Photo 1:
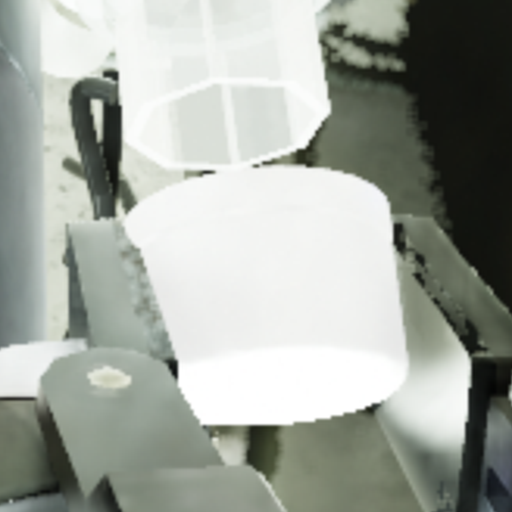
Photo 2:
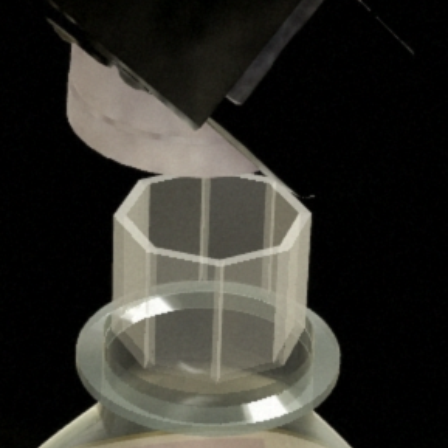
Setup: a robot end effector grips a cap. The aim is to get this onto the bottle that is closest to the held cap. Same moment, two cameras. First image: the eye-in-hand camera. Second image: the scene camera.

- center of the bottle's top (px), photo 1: (225, 126)
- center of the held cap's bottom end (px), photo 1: (253, 220)
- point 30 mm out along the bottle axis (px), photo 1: (258, 369)
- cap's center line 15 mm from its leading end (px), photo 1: (267, 349)
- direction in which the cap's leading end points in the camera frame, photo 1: [-0.02, -0.90, 0.43]
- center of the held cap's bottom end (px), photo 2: (190, 117)
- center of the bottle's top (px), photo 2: (213, 213)
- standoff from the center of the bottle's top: 13.6 mm
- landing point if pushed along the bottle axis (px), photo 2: (187, 216)
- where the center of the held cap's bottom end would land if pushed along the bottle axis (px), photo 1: (239, 114)
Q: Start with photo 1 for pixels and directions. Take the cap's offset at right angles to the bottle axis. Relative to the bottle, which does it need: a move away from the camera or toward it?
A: away
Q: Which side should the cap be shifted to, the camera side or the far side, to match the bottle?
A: The far side, 2.7 mm.
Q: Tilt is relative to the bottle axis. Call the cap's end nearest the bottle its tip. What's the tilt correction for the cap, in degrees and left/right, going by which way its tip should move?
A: 2° left
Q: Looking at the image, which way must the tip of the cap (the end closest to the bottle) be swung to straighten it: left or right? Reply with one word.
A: left
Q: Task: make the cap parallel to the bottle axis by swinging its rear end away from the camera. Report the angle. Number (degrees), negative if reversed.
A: -1
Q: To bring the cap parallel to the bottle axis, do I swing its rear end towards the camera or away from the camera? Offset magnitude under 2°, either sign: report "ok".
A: ok
